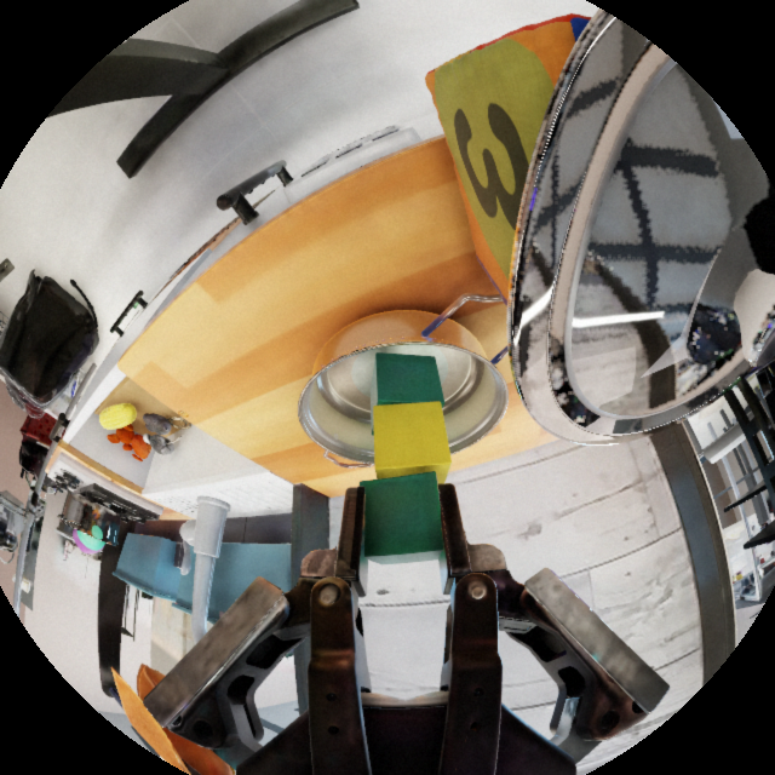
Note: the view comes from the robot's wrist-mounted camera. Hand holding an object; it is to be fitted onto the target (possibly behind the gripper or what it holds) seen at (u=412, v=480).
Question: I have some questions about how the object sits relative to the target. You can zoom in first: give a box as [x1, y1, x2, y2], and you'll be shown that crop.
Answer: [320, 440, 510, 630]
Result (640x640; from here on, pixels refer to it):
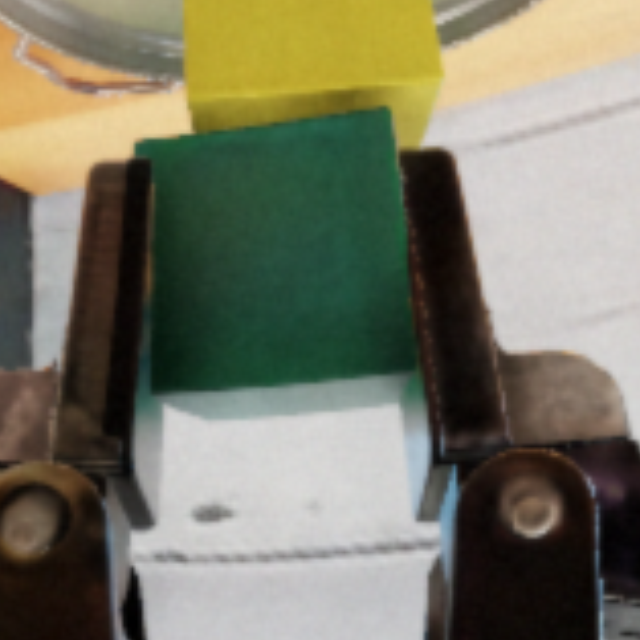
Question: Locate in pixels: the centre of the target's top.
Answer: [313, 139]
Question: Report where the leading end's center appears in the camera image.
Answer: [283, 166]
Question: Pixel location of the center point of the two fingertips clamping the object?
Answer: [275, 197]
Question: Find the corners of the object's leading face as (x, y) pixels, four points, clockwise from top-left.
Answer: [130, 138], [389, 102], [412, 186], [199, 214]
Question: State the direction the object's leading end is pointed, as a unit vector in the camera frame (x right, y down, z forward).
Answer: [-0.04, -0.76, 0.64]
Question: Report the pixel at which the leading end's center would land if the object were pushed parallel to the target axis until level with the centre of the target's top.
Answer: [281, 142]
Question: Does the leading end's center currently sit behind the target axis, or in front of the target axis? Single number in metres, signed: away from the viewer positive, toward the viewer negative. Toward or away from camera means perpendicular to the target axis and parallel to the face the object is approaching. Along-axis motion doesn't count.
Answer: 0.0003
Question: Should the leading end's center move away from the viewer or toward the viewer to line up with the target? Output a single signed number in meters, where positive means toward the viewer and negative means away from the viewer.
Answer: 0.0003
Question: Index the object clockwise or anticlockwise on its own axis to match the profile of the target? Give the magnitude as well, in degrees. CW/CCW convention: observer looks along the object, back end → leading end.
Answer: Clockwise, 11.4°
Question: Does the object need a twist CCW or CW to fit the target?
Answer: It needs an 11.4° twist CW.
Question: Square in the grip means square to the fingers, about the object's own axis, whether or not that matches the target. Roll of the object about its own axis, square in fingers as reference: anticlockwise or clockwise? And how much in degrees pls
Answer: Anticlockwise, 10.6°
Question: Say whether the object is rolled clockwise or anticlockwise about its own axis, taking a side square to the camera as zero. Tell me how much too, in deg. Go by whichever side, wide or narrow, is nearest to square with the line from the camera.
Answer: Anticlockwise, 9.8°
